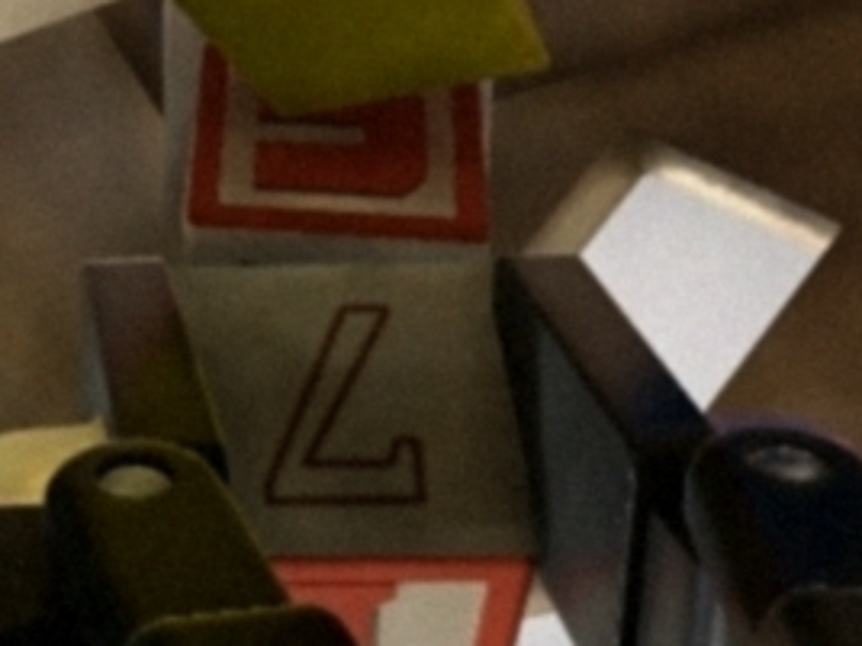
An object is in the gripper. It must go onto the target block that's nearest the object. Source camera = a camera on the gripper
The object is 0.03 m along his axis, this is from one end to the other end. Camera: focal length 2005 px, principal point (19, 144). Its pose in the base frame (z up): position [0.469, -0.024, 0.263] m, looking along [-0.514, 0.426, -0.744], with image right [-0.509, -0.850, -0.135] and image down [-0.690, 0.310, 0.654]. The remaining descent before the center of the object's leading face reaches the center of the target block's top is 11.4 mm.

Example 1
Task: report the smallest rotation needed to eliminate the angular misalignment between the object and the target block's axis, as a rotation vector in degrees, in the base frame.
[0, 10, 0]
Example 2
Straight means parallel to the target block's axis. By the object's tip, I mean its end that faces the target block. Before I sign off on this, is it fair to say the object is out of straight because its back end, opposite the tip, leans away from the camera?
Yes
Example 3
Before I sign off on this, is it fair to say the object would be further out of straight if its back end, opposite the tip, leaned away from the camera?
Yes
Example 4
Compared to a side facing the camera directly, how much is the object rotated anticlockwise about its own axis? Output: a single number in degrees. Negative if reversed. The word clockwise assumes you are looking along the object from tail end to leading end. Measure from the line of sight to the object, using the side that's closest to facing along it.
-5
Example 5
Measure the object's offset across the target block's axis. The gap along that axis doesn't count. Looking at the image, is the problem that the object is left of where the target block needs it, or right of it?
It's left of it.
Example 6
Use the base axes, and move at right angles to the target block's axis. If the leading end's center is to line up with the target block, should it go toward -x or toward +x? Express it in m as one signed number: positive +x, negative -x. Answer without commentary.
-0.0091
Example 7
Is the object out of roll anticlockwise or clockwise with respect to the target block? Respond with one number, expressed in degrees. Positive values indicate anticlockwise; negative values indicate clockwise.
1
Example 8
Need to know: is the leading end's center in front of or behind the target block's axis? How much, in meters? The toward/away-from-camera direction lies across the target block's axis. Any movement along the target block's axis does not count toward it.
0.0099 m in front
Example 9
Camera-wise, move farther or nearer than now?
Farther
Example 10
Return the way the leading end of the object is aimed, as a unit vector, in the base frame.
[0.17, 0.01, -0.98]
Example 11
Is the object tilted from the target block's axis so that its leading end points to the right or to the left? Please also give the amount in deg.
5° left
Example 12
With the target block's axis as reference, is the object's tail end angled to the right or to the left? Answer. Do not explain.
Right
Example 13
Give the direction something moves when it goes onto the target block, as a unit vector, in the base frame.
[0.00, 0.00, -1.00]
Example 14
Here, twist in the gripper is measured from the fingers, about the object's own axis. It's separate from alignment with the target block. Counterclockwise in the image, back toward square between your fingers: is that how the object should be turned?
No
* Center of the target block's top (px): (327, 339)
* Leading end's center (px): (320, 354)
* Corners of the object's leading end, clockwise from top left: (159, 261), (498, 256), (465, 437), (165, 439)
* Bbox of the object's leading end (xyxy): [159, 256, 498, 439]
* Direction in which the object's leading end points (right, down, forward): [0.04, -0.76, 0.65]
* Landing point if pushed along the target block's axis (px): (323, 269)
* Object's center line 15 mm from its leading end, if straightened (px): (316, 476)
